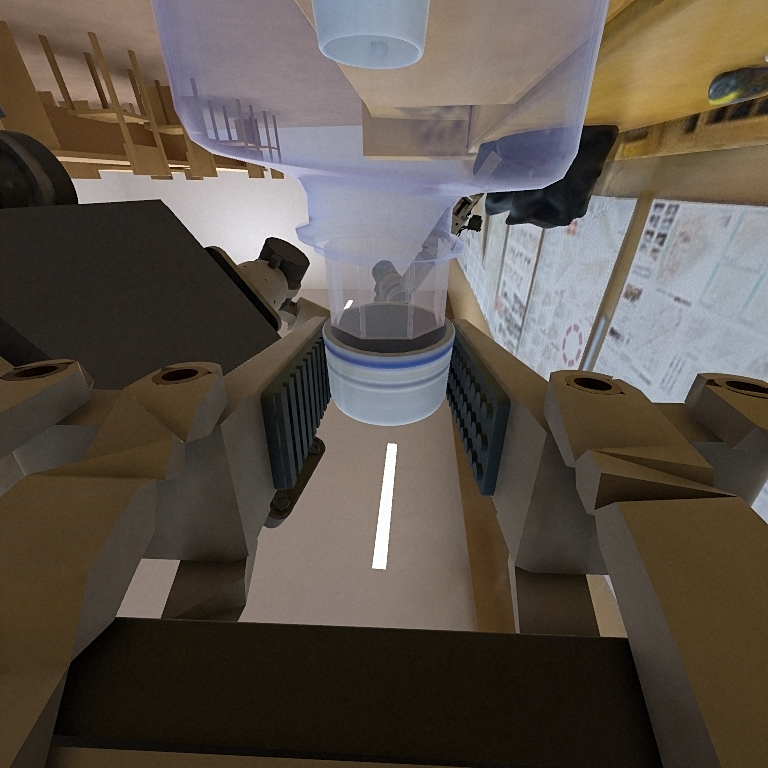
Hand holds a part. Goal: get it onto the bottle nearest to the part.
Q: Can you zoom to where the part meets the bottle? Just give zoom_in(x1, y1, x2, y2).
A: zoom_in(320, 300, 510, 490)
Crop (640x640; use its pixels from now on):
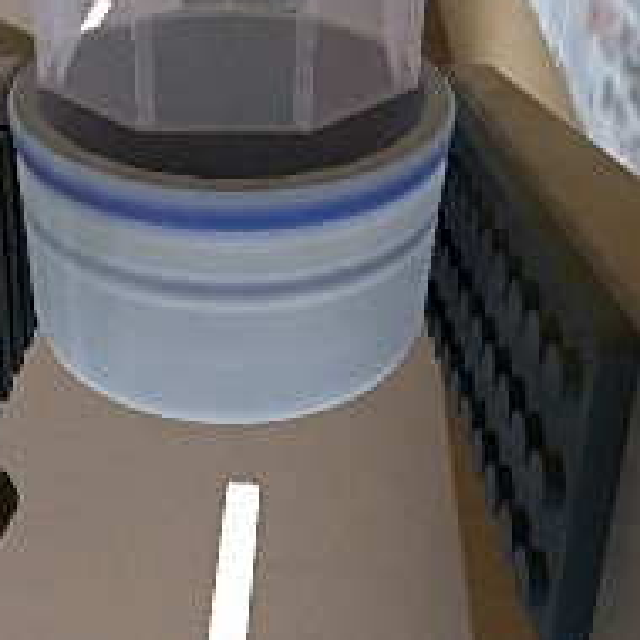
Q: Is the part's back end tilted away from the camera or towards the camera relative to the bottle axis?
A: Away
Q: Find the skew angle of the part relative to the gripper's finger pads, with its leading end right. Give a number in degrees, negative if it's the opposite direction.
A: 0
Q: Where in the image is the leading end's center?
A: (231, 84)
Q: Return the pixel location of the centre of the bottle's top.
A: (231, 59)
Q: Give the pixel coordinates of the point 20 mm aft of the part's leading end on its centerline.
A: (229, 298)
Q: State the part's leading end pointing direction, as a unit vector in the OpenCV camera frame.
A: [0.00, -0.83, -0.56]
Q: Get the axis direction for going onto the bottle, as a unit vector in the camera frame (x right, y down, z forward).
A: [-0.01, -0.85, -0.53]
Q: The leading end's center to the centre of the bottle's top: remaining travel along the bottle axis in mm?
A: 2.6 mm
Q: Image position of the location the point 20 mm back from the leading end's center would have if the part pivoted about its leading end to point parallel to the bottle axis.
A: (232, 304)
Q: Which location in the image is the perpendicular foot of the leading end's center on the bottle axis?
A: (231, 92)
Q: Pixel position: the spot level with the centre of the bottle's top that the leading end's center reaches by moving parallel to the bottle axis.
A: (231, 51)
